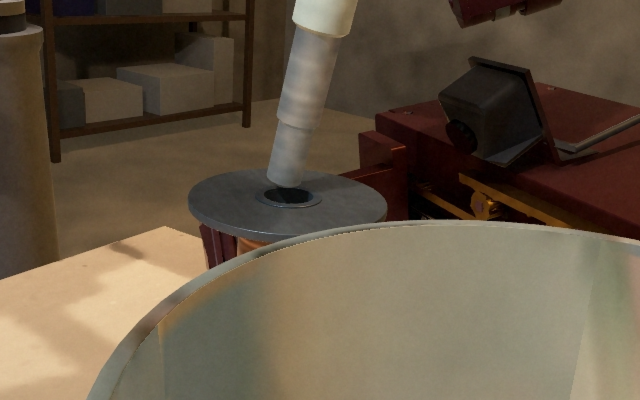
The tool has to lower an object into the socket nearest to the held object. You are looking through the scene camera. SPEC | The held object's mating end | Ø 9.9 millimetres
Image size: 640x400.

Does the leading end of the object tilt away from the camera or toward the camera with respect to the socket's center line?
away

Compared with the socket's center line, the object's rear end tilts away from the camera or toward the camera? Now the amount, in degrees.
8 degrees toward

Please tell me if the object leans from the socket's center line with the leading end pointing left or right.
left

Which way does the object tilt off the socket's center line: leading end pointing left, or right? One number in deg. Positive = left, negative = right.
+10

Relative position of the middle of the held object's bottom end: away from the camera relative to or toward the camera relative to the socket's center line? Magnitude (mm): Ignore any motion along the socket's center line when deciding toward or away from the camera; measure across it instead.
3.4 mm away

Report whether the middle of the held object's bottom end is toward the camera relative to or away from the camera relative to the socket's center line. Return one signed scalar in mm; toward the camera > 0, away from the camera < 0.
-3.4

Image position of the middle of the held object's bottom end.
(283, 181)

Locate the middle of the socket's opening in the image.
(288, 195)

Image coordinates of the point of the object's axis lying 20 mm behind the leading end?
(299, 116)

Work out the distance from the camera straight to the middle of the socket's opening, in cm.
19.4 cm

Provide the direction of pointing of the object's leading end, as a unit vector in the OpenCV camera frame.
[-0.24, 0.87, 0.44]

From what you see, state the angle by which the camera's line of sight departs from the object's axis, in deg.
65

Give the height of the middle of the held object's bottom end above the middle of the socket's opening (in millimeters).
2.9

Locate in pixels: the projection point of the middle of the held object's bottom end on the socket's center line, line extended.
(289, 185)
